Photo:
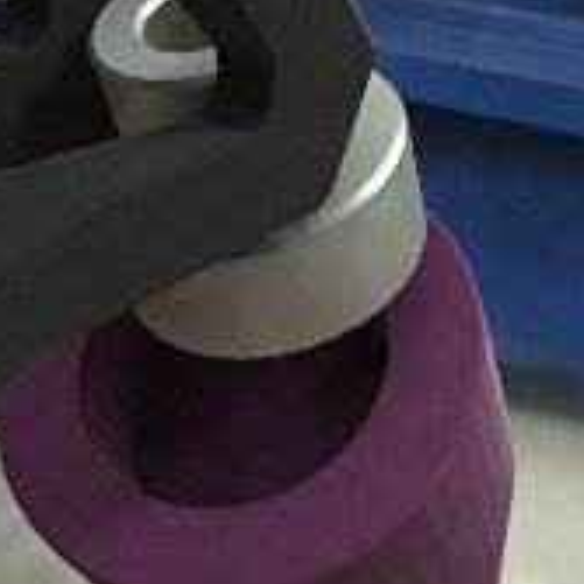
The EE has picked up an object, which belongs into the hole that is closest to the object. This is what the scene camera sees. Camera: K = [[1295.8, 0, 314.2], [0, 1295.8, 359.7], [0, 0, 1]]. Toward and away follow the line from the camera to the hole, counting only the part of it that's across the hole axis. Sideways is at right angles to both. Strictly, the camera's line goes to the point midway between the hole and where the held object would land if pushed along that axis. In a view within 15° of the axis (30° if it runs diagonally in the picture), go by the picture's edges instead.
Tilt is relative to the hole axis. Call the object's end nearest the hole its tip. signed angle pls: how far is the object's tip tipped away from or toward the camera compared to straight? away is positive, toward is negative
-12°

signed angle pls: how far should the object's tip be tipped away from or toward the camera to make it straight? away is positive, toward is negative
+12°

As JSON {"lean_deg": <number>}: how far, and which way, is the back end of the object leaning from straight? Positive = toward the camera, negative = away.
{"lean_deg": -12}

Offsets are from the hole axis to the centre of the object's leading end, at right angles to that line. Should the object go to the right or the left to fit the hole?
It should go to the left.

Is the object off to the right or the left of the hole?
It's off to the right.

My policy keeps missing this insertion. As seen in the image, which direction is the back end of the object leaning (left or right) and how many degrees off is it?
Right, 7 degrees

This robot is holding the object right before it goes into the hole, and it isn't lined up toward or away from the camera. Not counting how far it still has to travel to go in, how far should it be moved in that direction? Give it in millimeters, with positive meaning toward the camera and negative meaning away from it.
+4.3 mm

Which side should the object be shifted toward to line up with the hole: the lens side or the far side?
the lens side

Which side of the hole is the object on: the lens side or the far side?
the far side
